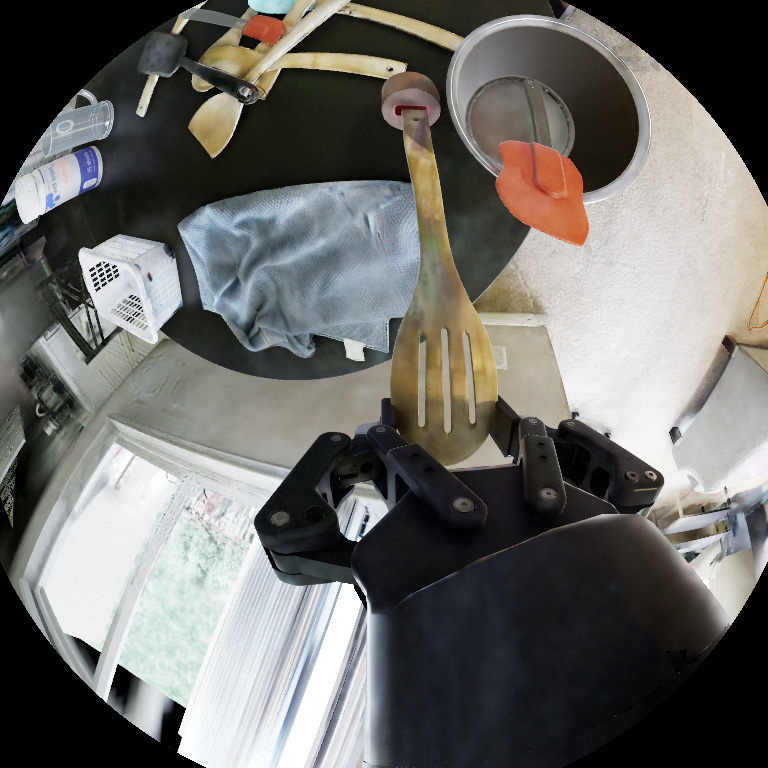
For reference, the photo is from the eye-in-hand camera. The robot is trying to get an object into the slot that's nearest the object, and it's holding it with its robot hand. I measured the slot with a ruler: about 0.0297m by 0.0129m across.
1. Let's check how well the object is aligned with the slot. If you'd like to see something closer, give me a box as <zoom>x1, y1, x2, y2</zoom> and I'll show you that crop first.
<zoom>370, 70, 470, 170</zoom>
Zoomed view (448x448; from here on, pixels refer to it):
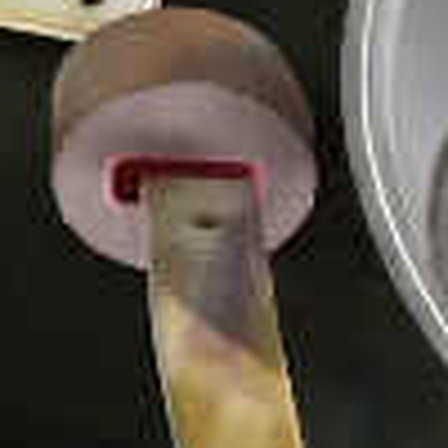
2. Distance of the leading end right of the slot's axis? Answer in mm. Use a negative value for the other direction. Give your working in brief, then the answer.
Leading end at (199, 186), slot at (184, 183)
Gap along the axis ≈ 2.1 mm
Pushed straight in, it lands at (198, 181)
Its miss has a component of 14.0 px right
Scale that way ≈ 4.95 px/mm
Offset = 14.0 / 4.95 = 2.8 mm
Final answer: 2.8
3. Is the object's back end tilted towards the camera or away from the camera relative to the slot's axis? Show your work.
If it were straight, the object would be seen about 33° from end-on
It's seen about 30° from end-on
Its back end leans 33 - 30 = 3° towards the camera, so its leading end points away from the camera
Final answer: Towards
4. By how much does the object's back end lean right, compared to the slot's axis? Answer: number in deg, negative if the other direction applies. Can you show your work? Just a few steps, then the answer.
Leading end at (199, 186)
50 mm back along its center line: (221, 311)
If it were straight, that would be at (215, 321)
The difference has a component of 7.2 px right
At about 5.58 px/mm, that's 7.2 / 5.58 = 1.3 mm
Its back end leans asin(1.3 / 50) = 1° that way, so its leading end points left
Final answer: 1
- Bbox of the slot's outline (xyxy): [111, 158, 258, 207]
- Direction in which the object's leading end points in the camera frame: [-0.02, -0.99, 0.11]
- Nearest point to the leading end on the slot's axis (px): (185, 188)
